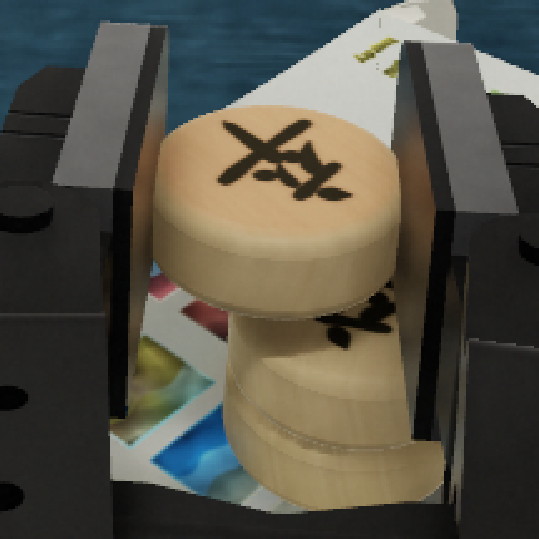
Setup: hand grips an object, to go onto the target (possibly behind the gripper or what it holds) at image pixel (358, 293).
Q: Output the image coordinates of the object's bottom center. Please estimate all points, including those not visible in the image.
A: (272, 247)
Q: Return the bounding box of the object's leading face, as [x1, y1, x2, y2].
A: [145, 177, 400, 328]
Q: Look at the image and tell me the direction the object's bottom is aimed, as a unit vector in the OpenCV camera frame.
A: [-0.03, 0.89, 0.45]
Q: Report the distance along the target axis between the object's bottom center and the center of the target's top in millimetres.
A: 4.8 mm
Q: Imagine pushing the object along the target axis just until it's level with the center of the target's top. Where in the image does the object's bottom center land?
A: (269, 283)
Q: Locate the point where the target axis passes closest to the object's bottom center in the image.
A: (363, 256)
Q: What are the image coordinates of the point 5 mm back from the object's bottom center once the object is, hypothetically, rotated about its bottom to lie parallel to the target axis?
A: (276, 208)
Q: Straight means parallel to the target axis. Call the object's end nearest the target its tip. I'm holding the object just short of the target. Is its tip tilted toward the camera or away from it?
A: Toward the camera.
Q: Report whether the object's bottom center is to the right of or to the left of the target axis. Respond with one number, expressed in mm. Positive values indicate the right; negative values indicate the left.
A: -9.0
